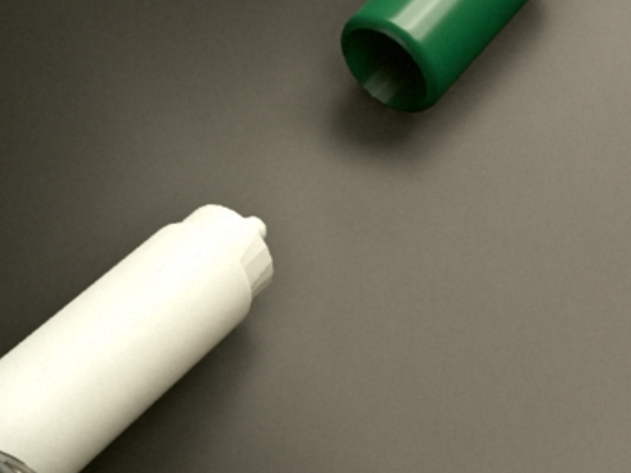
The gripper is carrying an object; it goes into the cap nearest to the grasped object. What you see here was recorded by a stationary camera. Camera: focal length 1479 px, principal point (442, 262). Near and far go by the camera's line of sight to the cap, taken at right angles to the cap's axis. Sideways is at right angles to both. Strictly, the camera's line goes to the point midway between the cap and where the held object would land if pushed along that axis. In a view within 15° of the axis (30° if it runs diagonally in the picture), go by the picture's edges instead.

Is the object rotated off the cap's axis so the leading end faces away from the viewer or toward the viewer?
away
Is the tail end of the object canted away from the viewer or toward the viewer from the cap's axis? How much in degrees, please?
toward, 11 deg
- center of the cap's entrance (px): (385, 69)
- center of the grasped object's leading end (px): (260, 224)
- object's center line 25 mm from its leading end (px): (147, 321)
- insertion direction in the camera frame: [0.55, -0.67, 0.50]
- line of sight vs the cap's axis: 56 deg
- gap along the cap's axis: 35.3 mm
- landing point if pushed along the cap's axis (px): (397, 76)
